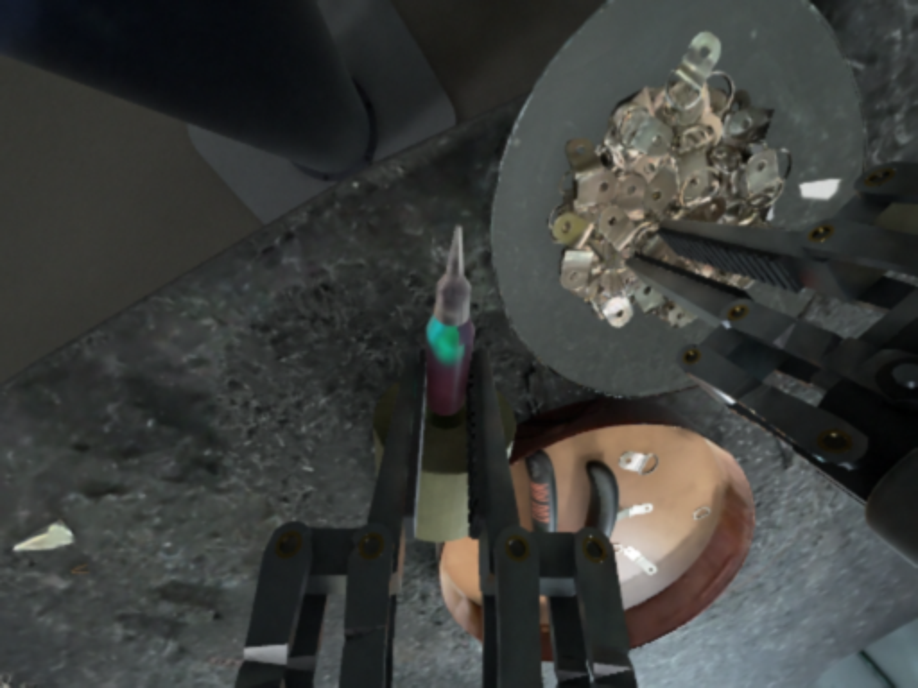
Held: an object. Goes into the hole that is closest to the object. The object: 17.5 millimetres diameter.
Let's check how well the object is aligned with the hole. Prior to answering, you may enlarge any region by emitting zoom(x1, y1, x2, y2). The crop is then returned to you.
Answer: zoom(330, 220, 580, 470)
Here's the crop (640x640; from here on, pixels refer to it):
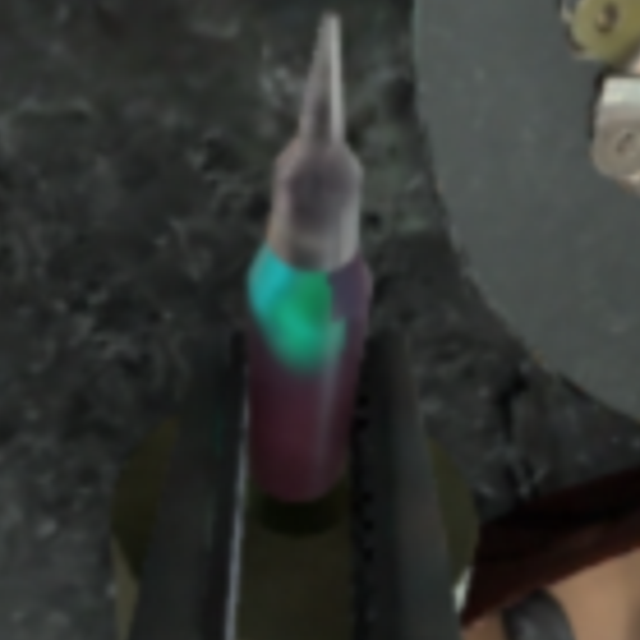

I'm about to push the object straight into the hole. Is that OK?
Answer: Not yet. Swing the object's rear end 13 degrees away from the viewer, pivoting on its leading end. Shift the object 2.0 mm away from the viewer. Then slide it straight in.
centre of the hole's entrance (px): (296, 496)
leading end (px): (295, 462)
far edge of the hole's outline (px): (299, 460)
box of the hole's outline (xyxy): [242, 460, 349, 537]
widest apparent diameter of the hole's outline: 108 px
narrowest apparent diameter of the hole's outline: 76 px
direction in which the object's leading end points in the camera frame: [-0.07, 0.70, 0.71]
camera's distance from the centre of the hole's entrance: 17.0 cm
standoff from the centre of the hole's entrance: 10.0 mm
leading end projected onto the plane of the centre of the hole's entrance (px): (292, 504)
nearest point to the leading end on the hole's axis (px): (300, 455)
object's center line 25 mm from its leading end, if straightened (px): (305, 345)
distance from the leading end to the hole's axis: 2.1 mm
